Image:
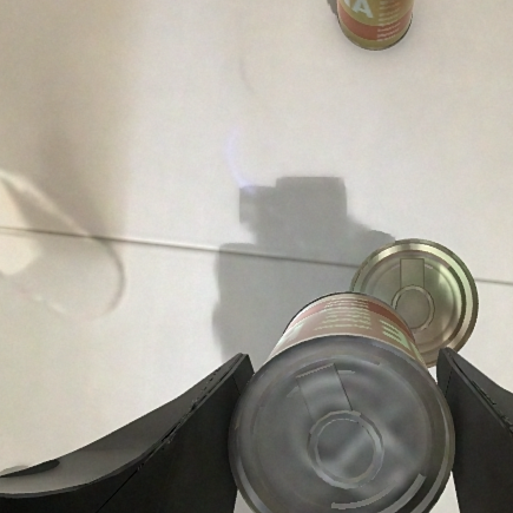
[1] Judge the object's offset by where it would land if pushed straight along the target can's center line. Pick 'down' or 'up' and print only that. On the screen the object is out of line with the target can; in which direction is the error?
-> down

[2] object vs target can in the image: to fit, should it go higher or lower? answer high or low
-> high

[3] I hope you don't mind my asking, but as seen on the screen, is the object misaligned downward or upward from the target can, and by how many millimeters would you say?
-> Downward, 20.9 mm

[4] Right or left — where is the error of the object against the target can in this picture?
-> Left

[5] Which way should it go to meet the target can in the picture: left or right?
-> Right

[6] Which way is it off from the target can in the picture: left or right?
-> Left

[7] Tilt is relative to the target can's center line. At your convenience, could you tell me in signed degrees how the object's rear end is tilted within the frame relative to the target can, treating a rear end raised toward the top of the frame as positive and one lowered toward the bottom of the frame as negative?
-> -6°
